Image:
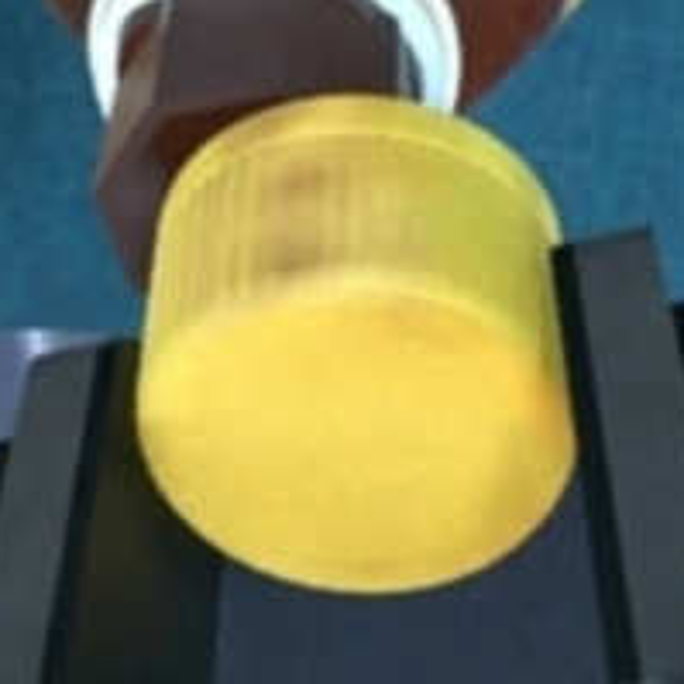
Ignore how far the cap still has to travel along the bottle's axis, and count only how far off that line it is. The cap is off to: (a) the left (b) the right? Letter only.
b

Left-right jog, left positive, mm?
7 mm

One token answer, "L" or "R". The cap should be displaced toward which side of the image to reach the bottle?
L

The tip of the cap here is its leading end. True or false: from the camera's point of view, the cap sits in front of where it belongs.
False
